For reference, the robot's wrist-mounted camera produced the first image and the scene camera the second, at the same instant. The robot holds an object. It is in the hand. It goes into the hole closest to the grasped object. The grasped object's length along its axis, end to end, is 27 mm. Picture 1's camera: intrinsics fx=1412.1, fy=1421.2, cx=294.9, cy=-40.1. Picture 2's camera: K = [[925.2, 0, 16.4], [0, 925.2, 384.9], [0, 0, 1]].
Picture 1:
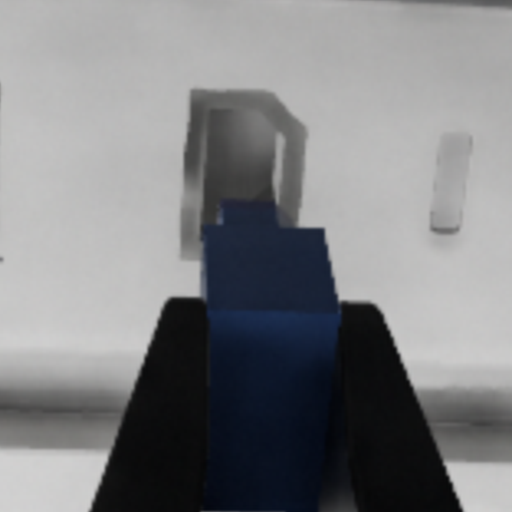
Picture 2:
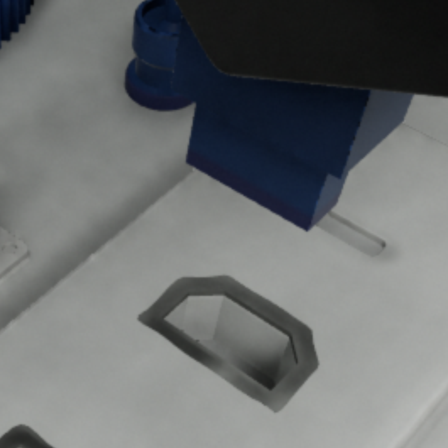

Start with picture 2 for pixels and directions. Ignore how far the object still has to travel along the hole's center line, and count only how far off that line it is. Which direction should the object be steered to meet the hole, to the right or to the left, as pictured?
It should be steered to the right.
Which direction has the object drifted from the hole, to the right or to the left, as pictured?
It has drifted to the left.
